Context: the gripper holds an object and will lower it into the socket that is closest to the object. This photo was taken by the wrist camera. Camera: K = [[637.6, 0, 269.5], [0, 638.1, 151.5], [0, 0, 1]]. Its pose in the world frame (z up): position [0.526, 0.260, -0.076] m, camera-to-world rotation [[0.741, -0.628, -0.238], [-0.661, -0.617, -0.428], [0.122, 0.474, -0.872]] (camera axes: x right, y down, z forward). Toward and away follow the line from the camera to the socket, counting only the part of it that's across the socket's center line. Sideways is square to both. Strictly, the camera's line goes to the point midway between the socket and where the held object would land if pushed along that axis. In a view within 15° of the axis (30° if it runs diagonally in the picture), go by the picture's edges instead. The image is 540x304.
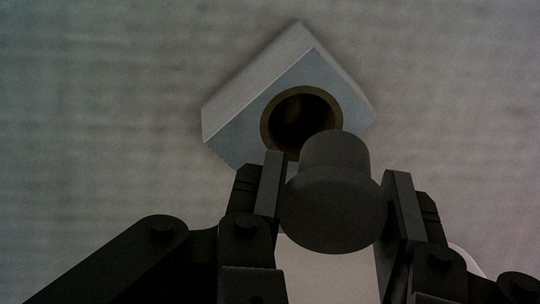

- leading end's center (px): (335, 154)
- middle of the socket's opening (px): (301, 125)
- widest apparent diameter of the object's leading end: 69 px
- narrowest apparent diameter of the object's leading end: 53 px
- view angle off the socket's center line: 28°
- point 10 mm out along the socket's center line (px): (306, 138)
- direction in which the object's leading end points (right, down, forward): [0.11, -0.64, 0.76]
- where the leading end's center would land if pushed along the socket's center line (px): (321, 125)
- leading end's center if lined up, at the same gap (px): (312, 154)
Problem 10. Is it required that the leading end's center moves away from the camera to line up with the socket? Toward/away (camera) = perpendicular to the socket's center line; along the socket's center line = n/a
no
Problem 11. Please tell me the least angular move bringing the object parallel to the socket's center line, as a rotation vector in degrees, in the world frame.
[0, 18, 0]
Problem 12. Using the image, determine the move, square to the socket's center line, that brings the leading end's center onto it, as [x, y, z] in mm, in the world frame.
[-4.8, 4.9, 0.0]
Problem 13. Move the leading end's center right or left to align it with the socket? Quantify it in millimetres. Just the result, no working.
left, 6.2 mm
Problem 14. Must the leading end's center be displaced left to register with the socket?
yes
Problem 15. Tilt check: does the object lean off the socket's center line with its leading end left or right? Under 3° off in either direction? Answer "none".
right
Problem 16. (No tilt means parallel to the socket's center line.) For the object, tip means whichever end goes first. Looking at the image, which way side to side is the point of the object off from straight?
Right
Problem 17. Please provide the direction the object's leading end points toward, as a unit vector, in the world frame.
[0.30, 0.00, -0.95]
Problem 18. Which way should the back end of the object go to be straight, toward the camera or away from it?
Toward the camera, by 6°.
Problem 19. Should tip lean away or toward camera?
away
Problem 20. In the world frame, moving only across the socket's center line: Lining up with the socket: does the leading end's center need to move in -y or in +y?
+y
